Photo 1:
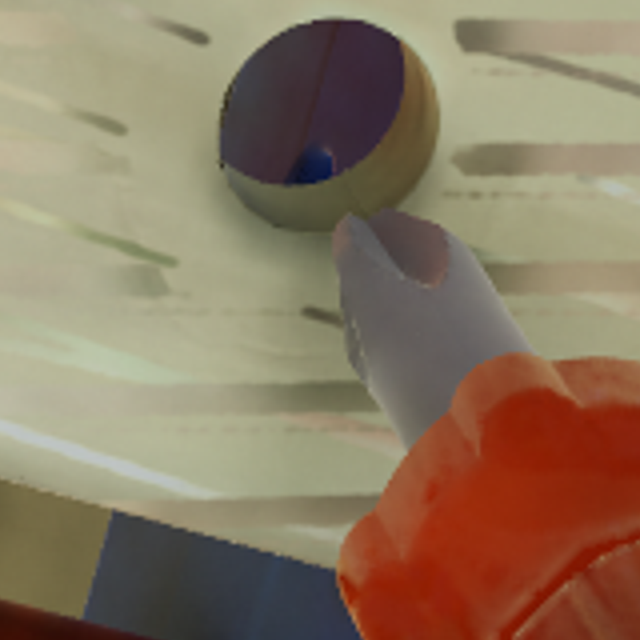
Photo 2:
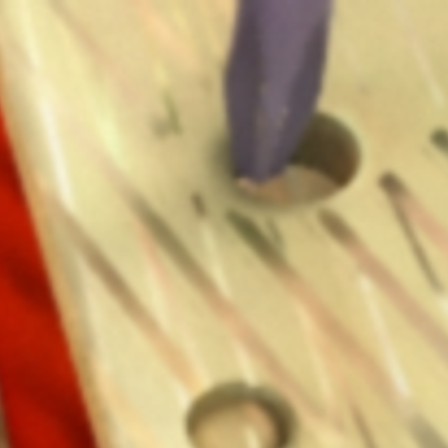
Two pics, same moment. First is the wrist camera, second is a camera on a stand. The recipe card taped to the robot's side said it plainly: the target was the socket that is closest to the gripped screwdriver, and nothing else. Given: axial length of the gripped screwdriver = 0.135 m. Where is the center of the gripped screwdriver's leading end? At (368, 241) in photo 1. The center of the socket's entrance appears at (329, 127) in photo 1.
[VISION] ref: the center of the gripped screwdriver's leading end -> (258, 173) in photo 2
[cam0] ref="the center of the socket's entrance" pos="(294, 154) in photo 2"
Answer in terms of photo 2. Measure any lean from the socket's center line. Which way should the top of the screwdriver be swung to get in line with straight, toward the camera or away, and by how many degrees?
Toward the camera, 4°

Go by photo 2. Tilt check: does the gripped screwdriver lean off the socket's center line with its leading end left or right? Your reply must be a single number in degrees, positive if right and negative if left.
-1

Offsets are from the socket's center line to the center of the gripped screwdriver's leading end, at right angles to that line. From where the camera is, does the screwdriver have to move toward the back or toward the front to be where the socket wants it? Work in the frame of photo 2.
back

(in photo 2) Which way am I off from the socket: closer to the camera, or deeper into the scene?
Closer to the camera.

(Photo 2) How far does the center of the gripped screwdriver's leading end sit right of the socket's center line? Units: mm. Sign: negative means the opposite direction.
-3.6

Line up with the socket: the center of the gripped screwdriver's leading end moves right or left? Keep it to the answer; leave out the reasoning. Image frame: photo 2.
right
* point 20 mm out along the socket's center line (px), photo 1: (403, 241)
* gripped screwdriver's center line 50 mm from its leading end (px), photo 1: (553, 531)
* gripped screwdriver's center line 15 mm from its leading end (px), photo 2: (276, 60)
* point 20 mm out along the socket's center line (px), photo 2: (315, 11)
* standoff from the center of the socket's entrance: 2.8 mm
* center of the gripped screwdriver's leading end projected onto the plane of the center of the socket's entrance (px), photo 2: (255, 192)
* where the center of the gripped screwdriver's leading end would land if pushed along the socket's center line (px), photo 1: (358, 225)
